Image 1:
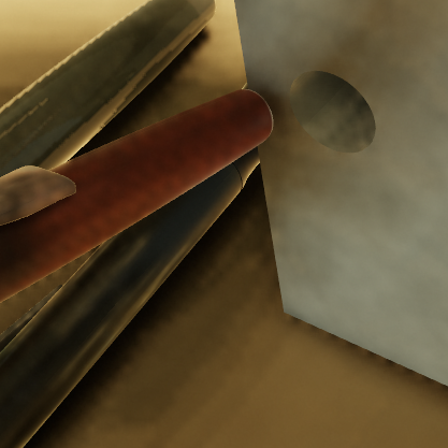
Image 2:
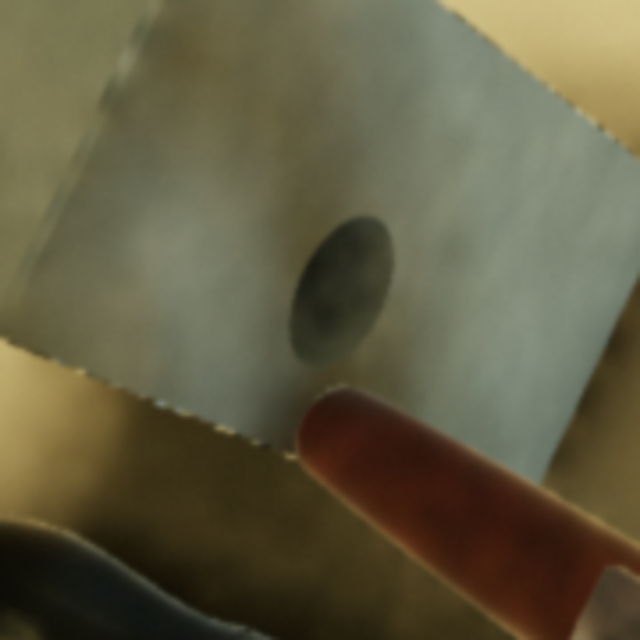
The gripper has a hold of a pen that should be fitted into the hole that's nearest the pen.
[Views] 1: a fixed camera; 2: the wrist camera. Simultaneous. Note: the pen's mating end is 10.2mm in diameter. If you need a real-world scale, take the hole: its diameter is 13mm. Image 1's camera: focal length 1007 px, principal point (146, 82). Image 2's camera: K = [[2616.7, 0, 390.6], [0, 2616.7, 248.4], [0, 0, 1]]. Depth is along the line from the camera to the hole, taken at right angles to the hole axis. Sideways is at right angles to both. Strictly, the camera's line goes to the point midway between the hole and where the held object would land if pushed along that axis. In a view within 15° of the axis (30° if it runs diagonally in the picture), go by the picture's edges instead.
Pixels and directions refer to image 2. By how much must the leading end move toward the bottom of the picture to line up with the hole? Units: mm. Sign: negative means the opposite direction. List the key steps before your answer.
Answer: Leading end at (331, 427), hole at (342, 292)
Gap along the axis ≈ 3.9 mm
Pushed straight in, it lands at (293, 409)
Its miss has a component of 126.1 px toward the bottom of the picture
Scale that way ≈ 12.63 px/mm
Offset = 126.1 / 12.63 = 10.0 mm
Answer: -10.0
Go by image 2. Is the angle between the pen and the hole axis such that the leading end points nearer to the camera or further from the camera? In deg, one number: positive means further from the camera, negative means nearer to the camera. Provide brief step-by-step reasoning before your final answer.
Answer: If it were straight, the pen would be seen about 59° from end-on
It's seen about 46° from end-on
Its rear end leans 59 - 46 = 13° nearer to the camera, so its leading end points further from the camera
Answer: +13
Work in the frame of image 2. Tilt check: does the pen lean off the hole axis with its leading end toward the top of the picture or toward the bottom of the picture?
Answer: up
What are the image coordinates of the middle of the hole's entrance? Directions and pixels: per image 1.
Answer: (331, 112)
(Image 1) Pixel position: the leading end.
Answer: (253, 114)
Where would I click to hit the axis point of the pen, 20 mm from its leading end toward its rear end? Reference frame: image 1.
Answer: (148, 169)
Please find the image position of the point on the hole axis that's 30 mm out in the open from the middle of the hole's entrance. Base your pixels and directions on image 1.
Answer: (195, 256)
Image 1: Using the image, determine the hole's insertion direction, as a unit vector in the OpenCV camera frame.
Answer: [0.63, -0.53, 0.57]
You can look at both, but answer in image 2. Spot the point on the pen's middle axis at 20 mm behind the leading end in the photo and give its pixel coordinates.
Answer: (496, 537)
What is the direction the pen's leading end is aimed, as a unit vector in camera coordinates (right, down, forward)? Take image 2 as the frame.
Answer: [-0.62, -0.35, 0.70]
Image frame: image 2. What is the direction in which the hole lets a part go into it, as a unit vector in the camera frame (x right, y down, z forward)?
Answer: [-0.78, -0.35, 0.52]
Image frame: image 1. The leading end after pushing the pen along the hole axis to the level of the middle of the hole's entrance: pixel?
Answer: (269, 98)
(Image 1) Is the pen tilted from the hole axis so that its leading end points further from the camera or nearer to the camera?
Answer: further
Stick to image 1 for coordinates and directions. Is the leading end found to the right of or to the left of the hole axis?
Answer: left
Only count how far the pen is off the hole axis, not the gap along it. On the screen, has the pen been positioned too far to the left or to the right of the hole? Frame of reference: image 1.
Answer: It has been positioned too far to the left.
